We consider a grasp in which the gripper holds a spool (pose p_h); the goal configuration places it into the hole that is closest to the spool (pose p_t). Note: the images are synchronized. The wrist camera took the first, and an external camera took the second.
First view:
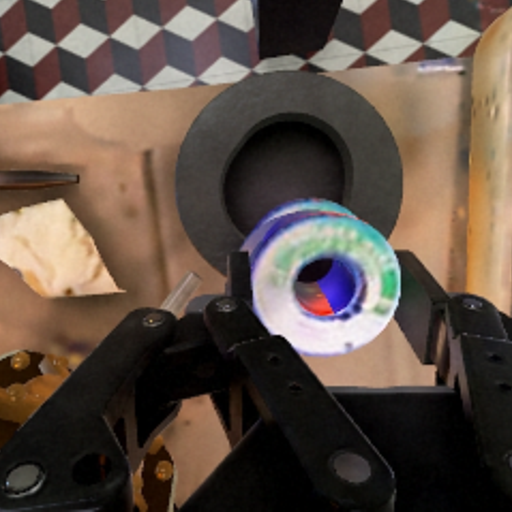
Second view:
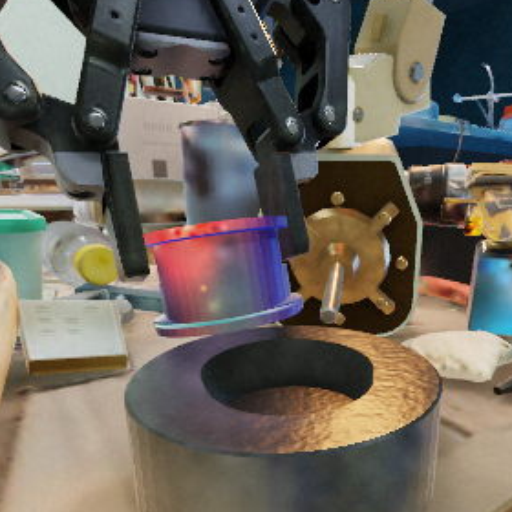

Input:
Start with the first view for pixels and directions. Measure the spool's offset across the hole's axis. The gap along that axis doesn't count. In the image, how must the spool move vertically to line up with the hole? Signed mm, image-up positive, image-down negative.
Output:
+35.0 mm
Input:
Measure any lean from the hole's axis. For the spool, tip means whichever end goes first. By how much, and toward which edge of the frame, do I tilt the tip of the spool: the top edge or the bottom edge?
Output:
11° toward the bottom edge
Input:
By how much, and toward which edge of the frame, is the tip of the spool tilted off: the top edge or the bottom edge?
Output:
11° toward the top edge
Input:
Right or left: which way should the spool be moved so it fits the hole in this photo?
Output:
left
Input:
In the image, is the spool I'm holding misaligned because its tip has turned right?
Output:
No
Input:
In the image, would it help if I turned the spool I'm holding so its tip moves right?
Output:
Yes
